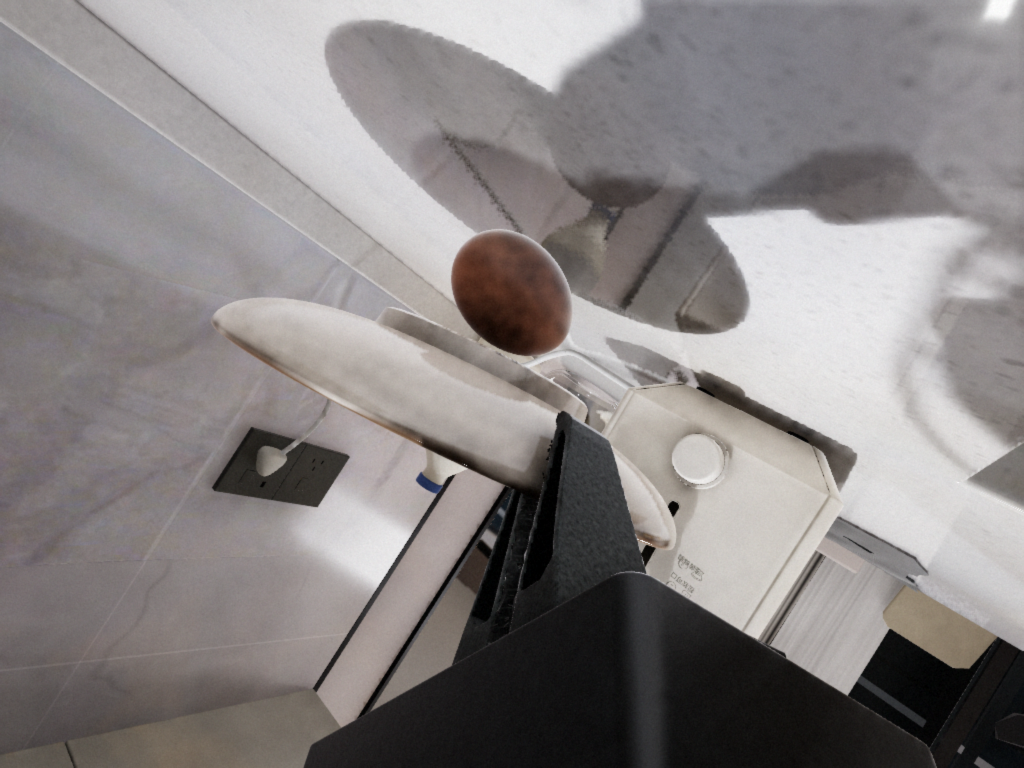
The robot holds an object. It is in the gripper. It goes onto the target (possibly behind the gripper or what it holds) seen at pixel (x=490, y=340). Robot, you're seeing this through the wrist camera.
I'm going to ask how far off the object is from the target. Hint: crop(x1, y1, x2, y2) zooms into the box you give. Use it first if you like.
crop(310, 240, 600, 530)
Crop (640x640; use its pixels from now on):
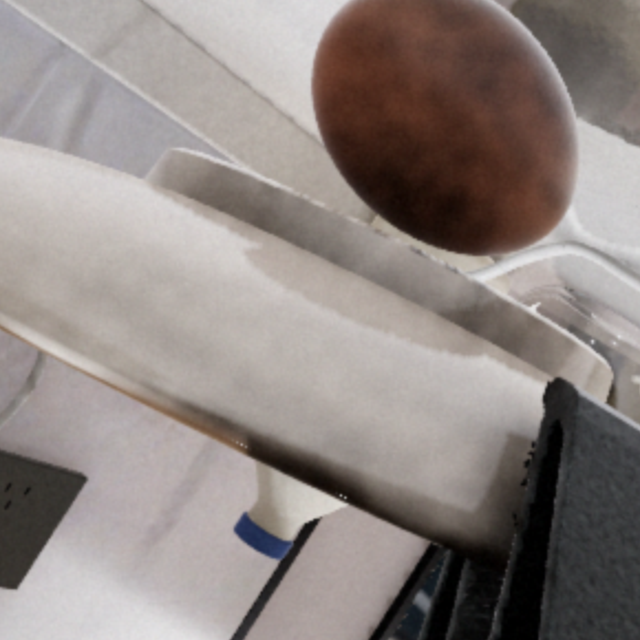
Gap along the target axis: 7.3 mm
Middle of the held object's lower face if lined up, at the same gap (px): (377, 254)
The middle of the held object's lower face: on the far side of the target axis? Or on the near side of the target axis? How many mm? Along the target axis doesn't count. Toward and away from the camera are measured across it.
Can't tell exactly from this view: probably between 18.0 mm to the near side and 6.0 mm to the far side. A closer look or another angle would help.
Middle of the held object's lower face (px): (395, 264)
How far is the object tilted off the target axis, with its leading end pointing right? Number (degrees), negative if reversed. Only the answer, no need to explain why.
-5.9
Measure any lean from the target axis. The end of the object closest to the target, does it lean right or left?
It leans left.
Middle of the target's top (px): (399, 220)
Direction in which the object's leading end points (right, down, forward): [0.45, -0.89, 0.07]
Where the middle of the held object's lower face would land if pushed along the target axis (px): (417, 230)
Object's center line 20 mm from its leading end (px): (344, 365)
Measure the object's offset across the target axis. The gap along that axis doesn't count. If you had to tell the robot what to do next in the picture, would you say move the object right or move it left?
I'd say move it left.
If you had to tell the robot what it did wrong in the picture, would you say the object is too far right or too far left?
I'd say it's too far right.
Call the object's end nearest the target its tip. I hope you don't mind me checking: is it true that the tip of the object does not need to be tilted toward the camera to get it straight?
No
